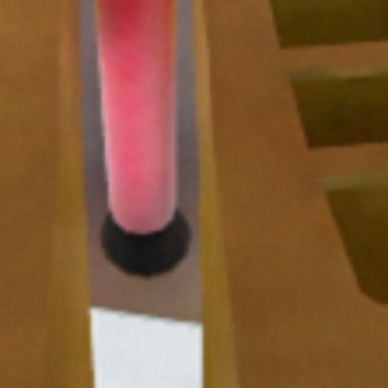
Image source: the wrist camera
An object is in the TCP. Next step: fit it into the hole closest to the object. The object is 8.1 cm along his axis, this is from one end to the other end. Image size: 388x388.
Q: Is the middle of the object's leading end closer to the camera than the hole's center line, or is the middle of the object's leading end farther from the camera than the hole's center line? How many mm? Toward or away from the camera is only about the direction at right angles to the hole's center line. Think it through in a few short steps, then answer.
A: Leading end at [142, 207], hole at [145, 236]
Gap along the axis ≈ 2.4 mm
Pushed straight in, it lands at [143, 219]
Its miss has a component of 17.9 px farther from the camera
Scale that way ≈ 7.5 px/mm
Offset = 17.9 / 7.5 = 2.4 mm
So: 2.4 mm farther
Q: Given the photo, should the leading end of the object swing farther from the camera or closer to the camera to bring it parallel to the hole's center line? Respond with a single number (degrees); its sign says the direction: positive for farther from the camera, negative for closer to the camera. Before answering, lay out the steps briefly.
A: If it were straight, the object would be seen about 34° from end-on
It's seen about 32° from end-on
Its rear end leans 34 - 32 = 2° closer to the camera, so its leading end points farther from the camera
So: -2
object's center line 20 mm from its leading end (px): [138, 96]
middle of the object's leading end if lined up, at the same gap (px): [145, 225]
